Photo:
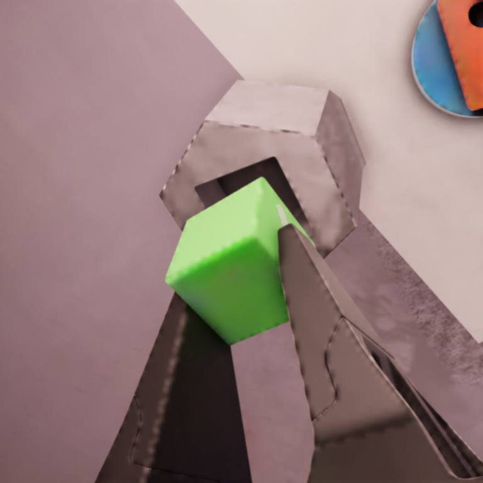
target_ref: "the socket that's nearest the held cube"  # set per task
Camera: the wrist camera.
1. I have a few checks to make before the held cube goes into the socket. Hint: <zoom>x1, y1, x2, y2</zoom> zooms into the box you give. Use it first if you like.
<zoom>130, 120, 360, 350</zoom>
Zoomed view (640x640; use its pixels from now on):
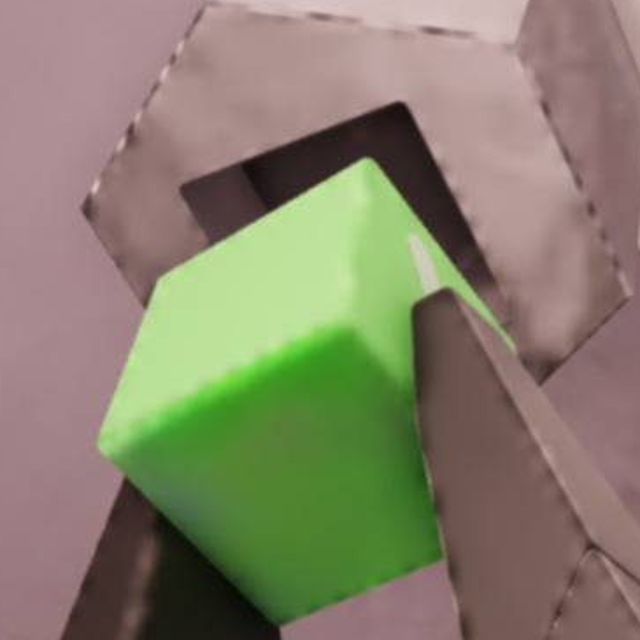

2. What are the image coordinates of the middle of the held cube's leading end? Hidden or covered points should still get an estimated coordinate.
(337, 312)

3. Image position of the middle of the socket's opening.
(345, 252)

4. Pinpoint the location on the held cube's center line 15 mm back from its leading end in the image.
(321, 402)

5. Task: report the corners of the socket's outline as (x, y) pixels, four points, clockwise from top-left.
(175, 186), (404, 98), (515, 319), (295, 383)

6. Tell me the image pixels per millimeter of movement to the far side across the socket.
7.2

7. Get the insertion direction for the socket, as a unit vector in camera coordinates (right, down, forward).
[0.24, -0.57, 0.79]

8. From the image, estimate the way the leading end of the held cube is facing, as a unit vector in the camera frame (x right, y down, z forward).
[0.12, -0.58, 0.80]

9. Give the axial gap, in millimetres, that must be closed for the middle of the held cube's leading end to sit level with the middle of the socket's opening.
17 mm

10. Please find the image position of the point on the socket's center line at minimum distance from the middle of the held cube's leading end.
(310, 333)

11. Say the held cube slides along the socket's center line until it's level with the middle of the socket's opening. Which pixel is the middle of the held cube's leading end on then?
(370, 231)

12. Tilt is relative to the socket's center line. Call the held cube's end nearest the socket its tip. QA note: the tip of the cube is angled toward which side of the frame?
Left

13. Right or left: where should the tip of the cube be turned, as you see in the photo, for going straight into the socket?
right

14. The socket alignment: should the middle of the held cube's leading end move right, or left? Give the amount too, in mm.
2 mm left

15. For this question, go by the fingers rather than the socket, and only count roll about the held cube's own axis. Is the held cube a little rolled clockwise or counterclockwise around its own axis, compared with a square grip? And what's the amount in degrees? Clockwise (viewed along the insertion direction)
1 degree counterclockwise

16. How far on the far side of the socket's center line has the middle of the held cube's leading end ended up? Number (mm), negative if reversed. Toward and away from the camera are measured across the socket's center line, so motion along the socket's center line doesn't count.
-4

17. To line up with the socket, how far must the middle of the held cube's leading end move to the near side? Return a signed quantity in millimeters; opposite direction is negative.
-4

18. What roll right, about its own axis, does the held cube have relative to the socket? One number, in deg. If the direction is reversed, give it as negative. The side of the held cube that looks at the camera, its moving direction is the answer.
-8

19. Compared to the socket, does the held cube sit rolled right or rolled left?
left
